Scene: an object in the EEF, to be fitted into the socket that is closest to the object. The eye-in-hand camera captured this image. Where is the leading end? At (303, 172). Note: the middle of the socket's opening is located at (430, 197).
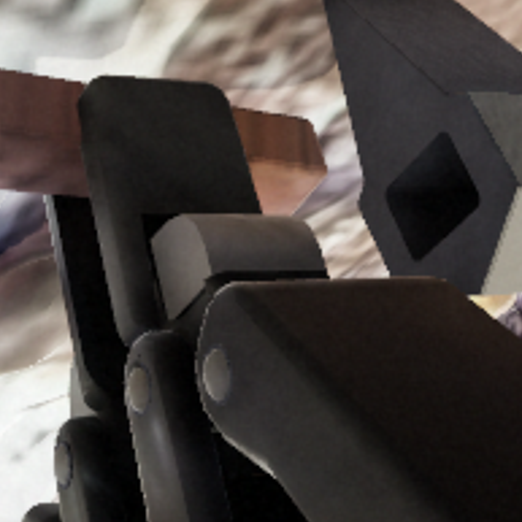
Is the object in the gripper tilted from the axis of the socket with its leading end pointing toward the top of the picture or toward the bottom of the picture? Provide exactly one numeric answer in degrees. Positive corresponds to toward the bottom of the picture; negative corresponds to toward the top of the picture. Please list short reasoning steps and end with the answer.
Leading end at (303, 172)
30 mm back along its center line: (128, 151)
If it were straight, that would be at (134, 172)
The difference has a component of 21.4 px toward the top of the picture
At about 7.03 px/mm, that's 21.4 / 7.03 = 3.0 mm
Its rear end leans asin(3.0 / 30) = 6° that way, so its leading end points toward the bottom of the picture
Answer: 6
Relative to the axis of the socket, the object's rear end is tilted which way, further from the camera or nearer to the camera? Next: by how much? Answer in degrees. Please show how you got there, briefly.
If it were straight, the object would be seen about 52° from end-on
It's seen about 57° from end-on
Its rear end leans 57 - 52 = 5° further from the camera, so its leading end points nearer to the camera
Answer: 5 deg further
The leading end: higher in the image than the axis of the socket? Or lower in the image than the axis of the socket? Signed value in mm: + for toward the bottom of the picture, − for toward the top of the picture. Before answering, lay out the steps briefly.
Leading end at (303, 172), socket at (430, 197)
Gap along the axis ≈ 22.8 mm
Pushed straight in, it lands at (410, 171)
Its miss has a component of 25.9 px toward the top of the picture
Scale that way ≈ 5.99 px/mm
Offset = 25.9 / 5.99 = 4.3 mm
Answer: -4.3
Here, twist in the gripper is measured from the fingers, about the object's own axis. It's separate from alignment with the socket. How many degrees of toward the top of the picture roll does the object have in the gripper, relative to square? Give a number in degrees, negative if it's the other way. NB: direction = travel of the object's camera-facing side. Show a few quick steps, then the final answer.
Across its leading end, its midline runs from (295, 145) to (310, 199)
Square in the fingers, that would run from (295, 145) to (310, 199)
So it's rolled about 0°
Answer: 0
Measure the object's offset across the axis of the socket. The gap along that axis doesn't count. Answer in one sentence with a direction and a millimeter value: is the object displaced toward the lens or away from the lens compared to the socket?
It is displaced 4.5 mm away from the lens.
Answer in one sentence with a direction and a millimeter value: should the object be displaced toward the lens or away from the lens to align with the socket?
It should be displaced 4.5 mm toward the lens.
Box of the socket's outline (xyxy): [381, 127, 485, 264]
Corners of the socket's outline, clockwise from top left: (444, 127), (485, 201), (415, 264), (381, 193)
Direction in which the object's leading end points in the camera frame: [0.87, 0.11, 0.47]
